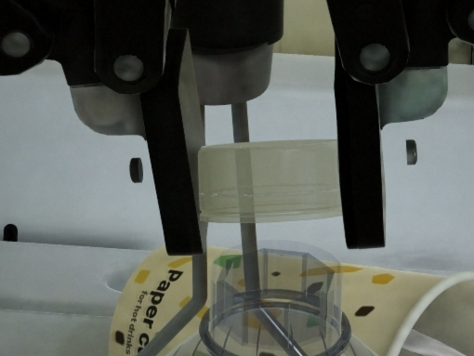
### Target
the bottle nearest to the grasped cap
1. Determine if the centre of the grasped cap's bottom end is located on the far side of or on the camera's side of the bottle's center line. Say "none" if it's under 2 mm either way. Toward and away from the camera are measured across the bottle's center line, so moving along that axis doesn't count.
none

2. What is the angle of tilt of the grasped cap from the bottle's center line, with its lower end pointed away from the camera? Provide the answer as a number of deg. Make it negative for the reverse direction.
-23

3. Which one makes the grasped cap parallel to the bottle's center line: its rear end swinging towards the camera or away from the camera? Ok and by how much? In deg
towards, 23°

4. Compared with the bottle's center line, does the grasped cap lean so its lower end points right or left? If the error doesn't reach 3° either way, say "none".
right
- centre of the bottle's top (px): (276, 276)
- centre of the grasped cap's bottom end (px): (274, 216)
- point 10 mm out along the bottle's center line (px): (277, 228)
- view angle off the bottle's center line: 61°
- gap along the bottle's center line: 12 mm
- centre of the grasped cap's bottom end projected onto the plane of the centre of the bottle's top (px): (273, 275)
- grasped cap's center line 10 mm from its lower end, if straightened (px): (275, 166)
